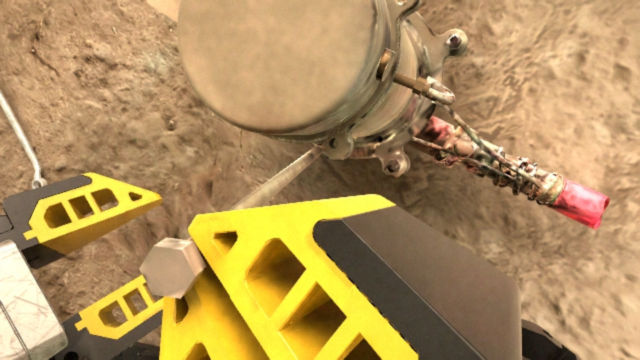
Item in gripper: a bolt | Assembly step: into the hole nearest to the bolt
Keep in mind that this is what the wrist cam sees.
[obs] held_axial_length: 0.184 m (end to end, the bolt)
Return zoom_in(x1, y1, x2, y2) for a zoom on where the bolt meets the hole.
zoom_in(270, 70, 370, 170)
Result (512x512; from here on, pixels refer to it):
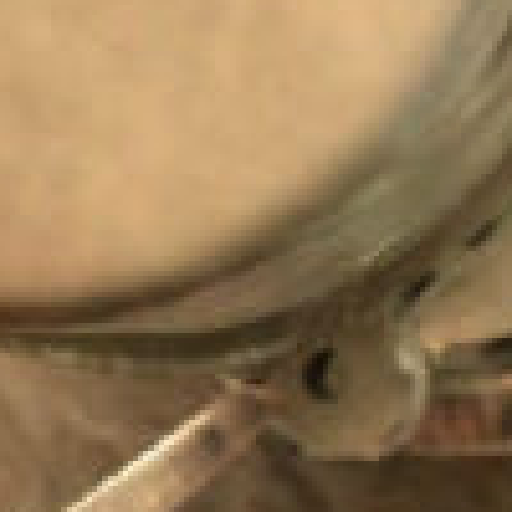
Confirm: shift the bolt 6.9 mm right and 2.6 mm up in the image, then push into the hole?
No. Swing the bolt's tail end 7.1° left and 5.0° up in the image, pivoting on its leading end. Then make that move, and push it straight in.
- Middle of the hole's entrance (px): [328, 377]
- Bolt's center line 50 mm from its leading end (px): [174, 470]
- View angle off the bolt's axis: 11.1°
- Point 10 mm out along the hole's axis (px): [305, 379]
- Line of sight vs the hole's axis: 14.2°
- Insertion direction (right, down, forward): [0.27, -0.10, 0.96]
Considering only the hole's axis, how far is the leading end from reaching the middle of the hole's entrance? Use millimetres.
Hard to tell from nearly end-on: about 0 to 11 mm. A look from the side would help.
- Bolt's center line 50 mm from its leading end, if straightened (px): [106, 420]
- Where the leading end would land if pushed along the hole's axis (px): [267, 400]
